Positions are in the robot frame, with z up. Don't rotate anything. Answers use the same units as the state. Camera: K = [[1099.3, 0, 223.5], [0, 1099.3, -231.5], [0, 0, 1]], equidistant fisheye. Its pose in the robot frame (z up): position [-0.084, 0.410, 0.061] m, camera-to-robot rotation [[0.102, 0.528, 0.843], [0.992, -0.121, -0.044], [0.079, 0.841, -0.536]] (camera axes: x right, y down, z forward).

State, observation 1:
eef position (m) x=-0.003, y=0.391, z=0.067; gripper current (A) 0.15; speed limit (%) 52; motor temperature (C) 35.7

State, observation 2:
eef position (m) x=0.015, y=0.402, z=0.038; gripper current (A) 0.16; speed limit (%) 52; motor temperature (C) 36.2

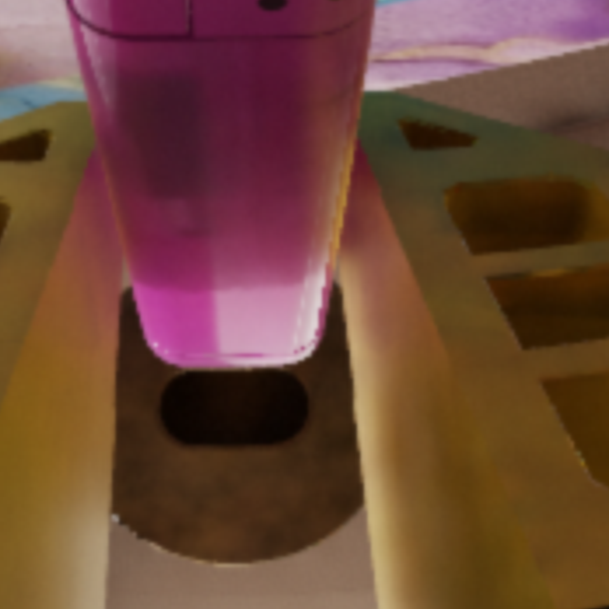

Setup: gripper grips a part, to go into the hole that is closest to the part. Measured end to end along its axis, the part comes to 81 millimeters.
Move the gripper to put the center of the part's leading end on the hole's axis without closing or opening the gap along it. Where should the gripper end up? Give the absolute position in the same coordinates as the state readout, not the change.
x=0.015, y=0.401, z=0.048

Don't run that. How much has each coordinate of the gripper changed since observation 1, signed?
x=0.018, y=0.011, z=-0.029
